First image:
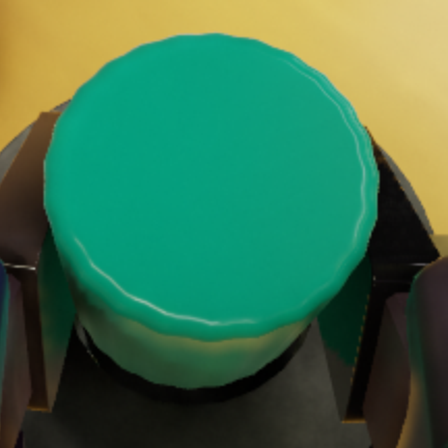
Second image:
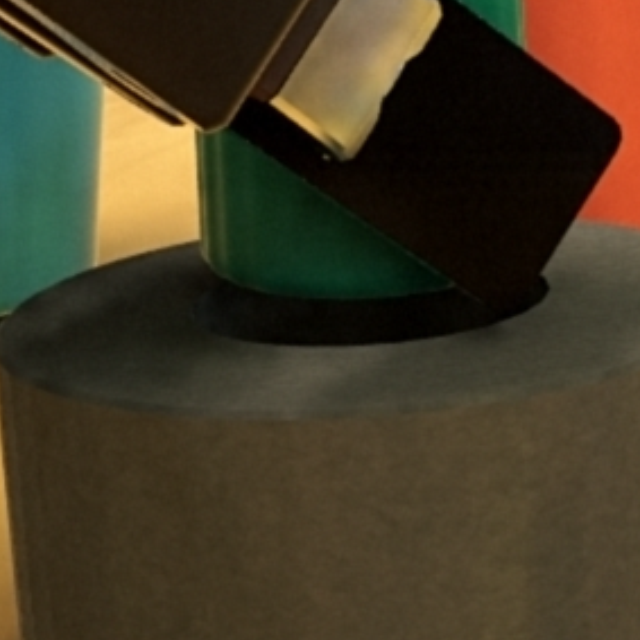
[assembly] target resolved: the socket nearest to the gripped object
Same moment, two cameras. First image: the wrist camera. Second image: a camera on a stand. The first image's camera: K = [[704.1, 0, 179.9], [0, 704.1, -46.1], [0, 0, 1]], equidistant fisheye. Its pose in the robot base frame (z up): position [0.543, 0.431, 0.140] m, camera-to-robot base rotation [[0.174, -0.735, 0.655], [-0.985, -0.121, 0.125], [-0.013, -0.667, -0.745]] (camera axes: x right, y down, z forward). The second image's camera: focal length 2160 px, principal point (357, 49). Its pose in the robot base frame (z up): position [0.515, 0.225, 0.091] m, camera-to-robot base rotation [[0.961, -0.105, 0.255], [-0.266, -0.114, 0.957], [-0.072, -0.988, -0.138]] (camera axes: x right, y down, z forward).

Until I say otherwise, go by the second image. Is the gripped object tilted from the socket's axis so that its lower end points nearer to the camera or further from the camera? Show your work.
If it were straight, the gripped object would be seen about 77° from end-on
It's seen about 74° from end-on
Its upper end leans 77 - 74 = 3° nearer to the camera, so its lower end points further from the camera
Final answer: Further
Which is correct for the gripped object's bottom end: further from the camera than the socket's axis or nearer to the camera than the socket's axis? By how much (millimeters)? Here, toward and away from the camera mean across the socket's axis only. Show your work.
The second image: lower end at (369, 252), socket at (369, 296)
The first image: lower end at (191, 272), socket at (192, 283)
Let g be the gap along the axis, d the offset away from the second image's camera, and s the offset to the right in the second image
s ≈ 0.3 mm
In the second image it looks 4.5 mm out along the axis: 0.97 g + 0.25 d = 4.5
In the first image it looks -0.2 mm across the axis (right is positive): -0.91 d + 0.4 s = -0.2
Solving: g = 4.5 mm, d = 0.4 mm
Final answer: Further, 0.4 mm
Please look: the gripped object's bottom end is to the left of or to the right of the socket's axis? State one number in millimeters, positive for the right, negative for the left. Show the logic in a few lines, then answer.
Lower end at (369, 252), socket at (369, 296)
Gap along the axis ≈ 4.5 mm
Pushed straight in, it lands at (372, 295)
Its miss has a component of 3.3 px to the right
Scale that way ≈ 9.65 px/mm
Offset = 3.3 / 9.65 = 0.3 mm
Final answer: 0.3
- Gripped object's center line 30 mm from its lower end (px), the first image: (208, 197)
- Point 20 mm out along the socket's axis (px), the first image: (193, 242)
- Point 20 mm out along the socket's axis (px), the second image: (355, 106)
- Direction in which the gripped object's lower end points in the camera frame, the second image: [0.05, 0.98, 0.19]
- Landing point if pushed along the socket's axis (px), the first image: (191, 280)
